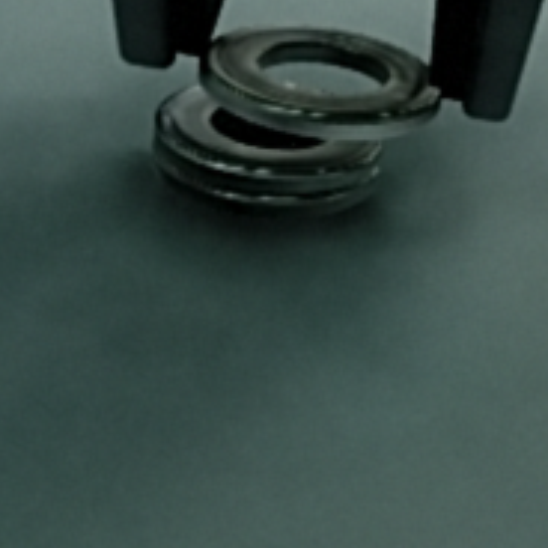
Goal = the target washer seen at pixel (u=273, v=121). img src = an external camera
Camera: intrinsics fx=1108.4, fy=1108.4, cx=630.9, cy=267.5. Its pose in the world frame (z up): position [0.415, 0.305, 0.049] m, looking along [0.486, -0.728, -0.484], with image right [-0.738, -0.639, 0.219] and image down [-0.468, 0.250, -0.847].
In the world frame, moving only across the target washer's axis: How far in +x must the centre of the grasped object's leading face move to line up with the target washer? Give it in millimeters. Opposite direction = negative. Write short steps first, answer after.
Move right ≈ -3.9 mm, along [-0.59, -0.81, 0.00]
Move away from the camera ≈ 5.0 mm, along [0.81, -0.59, 0.00]
x: -3.9 × -0.59 + 5.0 × 0.81 = 6.4 mm
Final answer: 6.4
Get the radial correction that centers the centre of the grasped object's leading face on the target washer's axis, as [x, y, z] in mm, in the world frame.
[6.3, 0.2, 0.0]
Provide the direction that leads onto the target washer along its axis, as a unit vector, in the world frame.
[0.00, 0.00, -1.00]
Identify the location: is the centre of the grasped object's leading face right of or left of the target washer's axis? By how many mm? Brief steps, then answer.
Bottom at (322, 88), target washer at (273, 121)
Gap along the axis ≈ 5.8 mm
Pushed straight on, it lands at (317, 150)
Its miss has a component of 46.1 px right
Scale that way ≈ 11.88 px/mm
Offset = 46.1 / 11.88 = 3.9 mm
Final answer: Right, 3.9 mm
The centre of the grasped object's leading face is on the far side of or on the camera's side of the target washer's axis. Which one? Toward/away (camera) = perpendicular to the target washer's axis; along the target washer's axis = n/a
Camera's side
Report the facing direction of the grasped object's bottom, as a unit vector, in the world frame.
[0.01, 0.00, -1.00]
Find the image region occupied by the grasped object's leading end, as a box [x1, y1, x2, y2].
[197, 43, 439, 140]
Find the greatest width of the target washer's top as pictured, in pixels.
232 px
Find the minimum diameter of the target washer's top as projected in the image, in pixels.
93 px
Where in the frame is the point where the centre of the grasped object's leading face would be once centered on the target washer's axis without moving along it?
(277, 60)
